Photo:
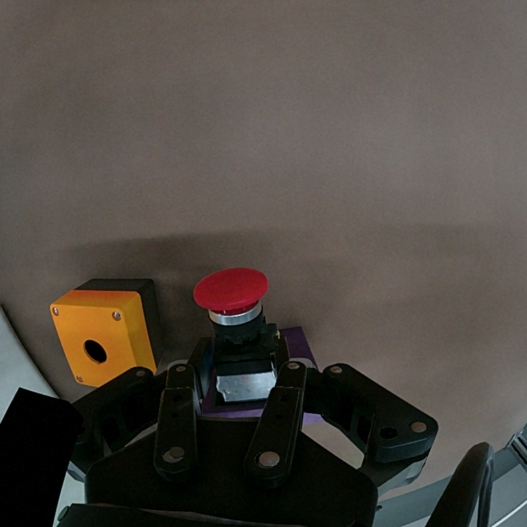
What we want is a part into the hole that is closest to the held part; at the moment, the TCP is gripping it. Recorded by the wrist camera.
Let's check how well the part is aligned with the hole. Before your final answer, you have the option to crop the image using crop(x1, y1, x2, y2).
crop(170, 210, 380, 420)
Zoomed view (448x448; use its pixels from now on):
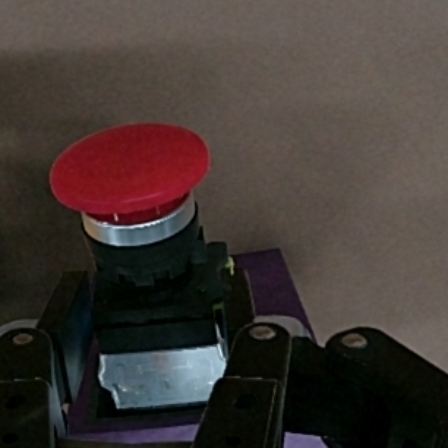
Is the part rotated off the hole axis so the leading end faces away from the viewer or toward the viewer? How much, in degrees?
Away, 6°
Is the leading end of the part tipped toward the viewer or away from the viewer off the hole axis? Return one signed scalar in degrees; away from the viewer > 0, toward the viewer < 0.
6
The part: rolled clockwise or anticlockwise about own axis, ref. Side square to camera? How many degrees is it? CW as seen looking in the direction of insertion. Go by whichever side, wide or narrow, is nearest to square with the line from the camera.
Clockwise, 8°
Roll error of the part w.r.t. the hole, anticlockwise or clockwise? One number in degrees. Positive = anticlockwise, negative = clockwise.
-1
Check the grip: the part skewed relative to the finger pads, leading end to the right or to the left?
Right
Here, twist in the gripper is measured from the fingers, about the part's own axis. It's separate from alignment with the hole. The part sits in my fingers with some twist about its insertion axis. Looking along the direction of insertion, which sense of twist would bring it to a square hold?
Clockwise
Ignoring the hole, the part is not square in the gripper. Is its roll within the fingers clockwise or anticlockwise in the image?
Anticlockwise
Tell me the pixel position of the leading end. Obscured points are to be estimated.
[171, 375]
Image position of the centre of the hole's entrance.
[158, 380]
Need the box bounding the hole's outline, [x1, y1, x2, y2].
[95, 344, 222, 418]
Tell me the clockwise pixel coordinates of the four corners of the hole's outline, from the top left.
[103, 356], [214, 344], [222, 405], [95, 418]
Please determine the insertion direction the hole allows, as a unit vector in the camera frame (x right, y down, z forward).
[0.12, 0.96, 0.27]
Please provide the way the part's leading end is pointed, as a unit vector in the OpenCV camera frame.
[0.11, 0.92, 0.37]
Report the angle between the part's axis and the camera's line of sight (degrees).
42°
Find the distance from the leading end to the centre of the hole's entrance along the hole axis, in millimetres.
1.7 mm
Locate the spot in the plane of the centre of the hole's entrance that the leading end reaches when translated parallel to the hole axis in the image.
[172, 379]
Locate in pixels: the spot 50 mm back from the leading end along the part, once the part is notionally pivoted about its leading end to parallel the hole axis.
[145, 238]
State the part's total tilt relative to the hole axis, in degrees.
6°
